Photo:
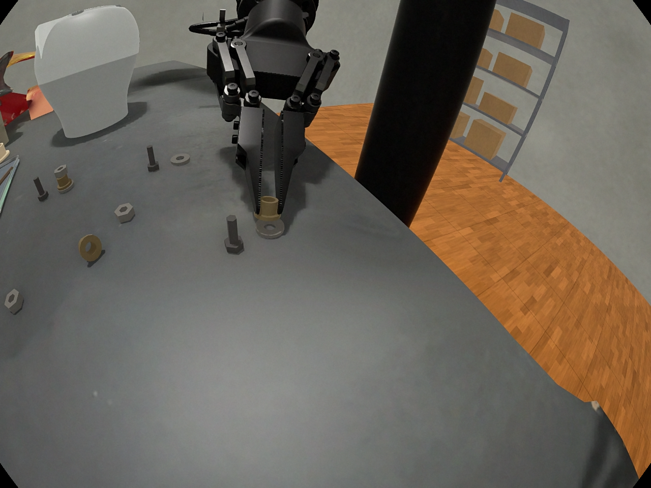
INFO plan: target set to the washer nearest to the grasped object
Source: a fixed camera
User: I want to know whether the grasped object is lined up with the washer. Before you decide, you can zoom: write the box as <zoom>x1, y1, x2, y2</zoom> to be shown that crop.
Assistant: <zoom>220, 180, 320, 280</zoom>
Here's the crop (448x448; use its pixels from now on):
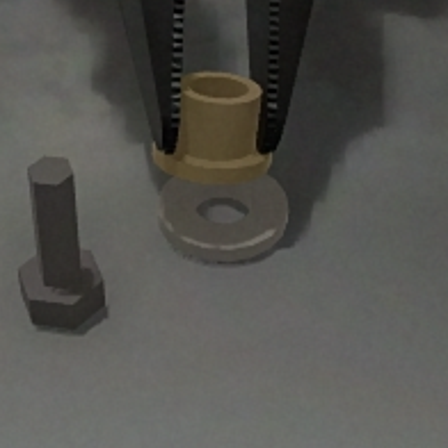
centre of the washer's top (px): [222, 203]
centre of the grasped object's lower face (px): [211, 158]
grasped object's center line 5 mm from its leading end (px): [215, 119]
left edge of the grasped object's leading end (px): [151, 153]
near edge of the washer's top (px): [221, 249]
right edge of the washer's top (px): [288, 205]
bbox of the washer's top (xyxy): [157, 161, 288, 248]
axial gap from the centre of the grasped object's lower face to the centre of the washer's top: 0.70 cm
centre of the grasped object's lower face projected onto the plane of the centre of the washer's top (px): [210, 203]
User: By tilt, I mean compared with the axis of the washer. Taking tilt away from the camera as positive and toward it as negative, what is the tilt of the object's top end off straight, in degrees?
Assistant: +15°
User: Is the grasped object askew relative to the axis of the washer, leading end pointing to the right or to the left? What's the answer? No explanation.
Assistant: left
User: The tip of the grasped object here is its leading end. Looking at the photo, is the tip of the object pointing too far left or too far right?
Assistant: It's pointing too far left.
